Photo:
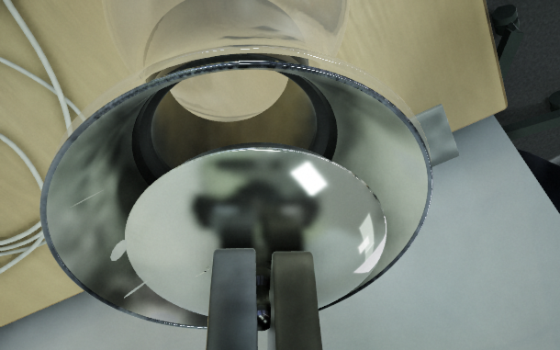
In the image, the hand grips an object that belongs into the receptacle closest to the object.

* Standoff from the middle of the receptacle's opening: 2.3 mm
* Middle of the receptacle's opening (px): [249, 227]
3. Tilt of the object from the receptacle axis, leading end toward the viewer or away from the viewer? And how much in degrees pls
2° away
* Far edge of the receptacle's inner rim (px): [261, 322]
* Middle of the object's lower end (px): [257, 221]
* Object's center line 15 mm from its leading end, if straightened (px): [265, 281]
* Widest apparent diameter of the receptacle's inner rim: 375 px
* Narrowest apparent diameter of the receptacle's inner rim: 252 px
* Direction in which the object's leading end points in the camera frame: [-0.08, -0.68, 0.73]
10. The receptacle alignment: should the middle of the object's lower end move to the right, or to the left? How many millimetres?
1.8 mm left
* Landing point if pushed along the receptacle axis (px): [256, 213]
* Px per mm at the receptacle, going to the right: 4.7
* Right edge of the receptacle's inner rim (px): [426, 205]
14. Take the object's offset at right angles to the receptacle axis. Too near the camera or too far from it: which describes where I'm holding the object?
Too near the camera.
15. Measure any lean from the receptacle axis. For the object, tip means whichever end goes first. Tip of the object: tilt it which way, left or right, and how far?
4° to the left
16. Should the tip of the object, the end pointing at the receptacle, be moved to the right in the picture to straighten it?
No
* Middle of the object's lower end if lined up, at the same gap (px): [250, 235]
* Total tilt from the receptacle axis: 4°
